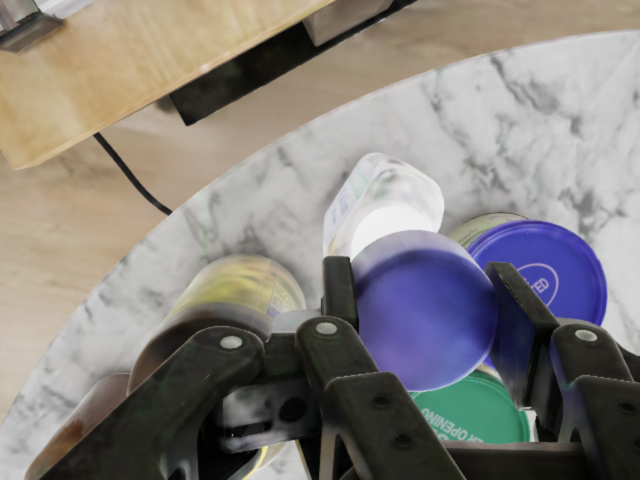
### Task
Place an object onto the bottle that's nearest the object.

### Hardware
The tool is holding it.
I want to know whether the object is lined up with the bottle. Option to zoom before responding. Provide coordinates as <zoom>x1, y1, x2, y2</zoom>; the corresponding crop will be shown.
<zoom>210, 70, 570, 430</zoom>
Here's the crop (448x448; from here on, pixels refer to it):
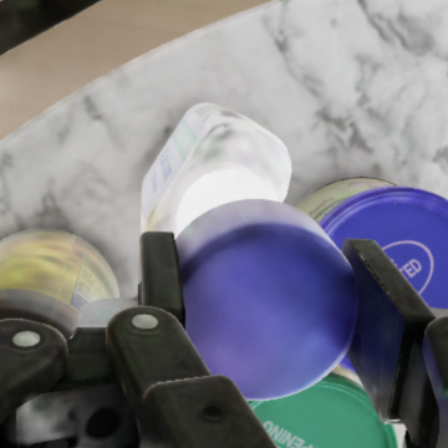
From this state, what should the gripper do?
Tilt the object's rear end 2 deg left and 6 deg up in the image, pivoting on its leading end. Shift the object 7 mm right and 7 mm down in the image. Then push it straight on.
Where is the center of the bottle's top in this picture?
(228, 221)
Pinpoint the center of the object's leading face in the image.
(248, 282)
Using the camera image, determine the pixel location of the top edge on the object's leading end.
(253, 197)
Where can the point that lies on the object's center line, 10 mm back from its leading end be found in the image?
(257, 302)
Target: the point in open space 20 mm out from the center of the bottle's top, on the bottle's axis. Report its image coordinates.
(236, 234)
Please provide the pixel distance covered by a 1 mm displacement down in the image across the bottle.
2.8
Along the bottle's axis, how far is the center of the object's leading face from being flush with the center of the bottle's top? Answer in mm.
Can't tell exactly when looking along the axis: roughly 75 to 103 mm. A look from the side would help.
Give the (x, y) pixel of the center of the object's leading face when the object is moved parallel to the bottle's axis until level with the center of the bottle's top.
(209, 200)
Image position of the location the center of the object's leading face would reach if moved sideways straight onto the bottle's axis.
(278, 313)
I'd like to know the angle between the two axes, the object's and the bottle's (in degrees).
7 deg
